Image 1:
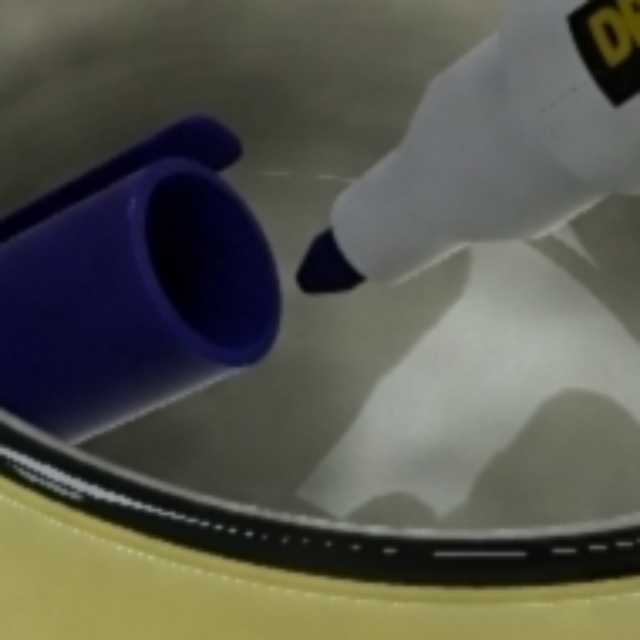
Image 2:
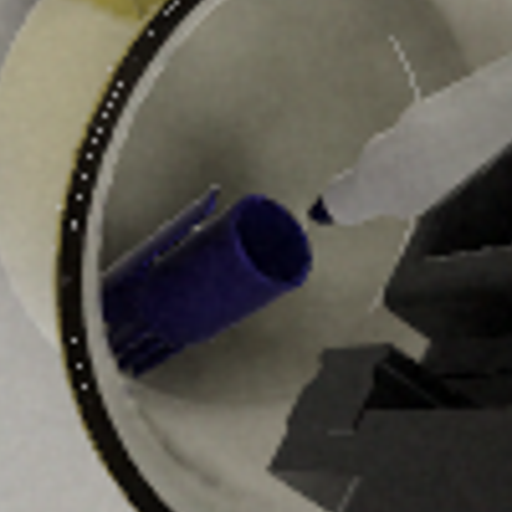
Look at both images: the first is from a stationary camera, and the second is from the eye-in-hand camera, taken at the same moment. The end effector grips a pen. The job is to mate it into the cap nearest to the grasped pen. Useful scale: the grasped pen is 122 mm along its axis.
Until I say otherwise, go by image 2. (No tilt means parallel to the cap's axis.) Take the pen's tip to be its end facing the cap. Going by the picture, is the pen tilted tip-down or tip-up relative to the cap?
tip-up
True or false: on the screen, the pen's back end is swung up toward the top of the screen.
False
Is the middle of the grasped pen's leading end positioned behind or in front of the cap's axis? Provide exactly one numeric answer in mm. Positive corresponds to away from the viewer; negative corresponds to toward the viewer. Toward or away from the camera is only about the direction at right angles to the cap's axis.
4.4
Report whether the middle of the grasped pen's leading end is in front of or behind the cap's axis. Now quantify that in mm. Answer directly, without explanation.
behind, 4.4 mm
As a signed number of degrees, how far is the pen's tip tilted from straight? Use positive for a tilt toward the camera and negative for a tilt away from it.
-9°
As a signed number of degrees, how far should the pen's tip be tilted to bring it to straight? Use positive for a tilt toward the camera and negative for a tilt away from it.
+9°
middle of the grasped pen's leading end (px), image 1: (302, 284)
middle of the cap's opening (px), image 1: (209, 260)
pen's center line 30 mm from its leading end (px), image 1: (608, 75)
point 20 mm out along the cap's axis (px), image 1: (437, 148)
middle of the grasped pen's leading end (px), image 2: (311, 217)
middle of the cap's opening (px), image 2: (272, 241)
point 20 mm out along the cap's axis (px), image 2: (360, 182)
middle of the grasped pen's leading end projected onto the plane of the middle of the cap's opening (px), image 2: (289, 232)
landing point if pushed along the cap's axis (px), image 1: (243, 312)
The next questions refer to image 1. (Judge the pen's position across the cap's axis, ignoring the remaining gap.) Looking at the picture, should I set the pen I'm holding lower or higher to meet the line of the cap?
higher
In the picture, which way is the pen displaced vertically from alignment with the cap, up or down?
Down
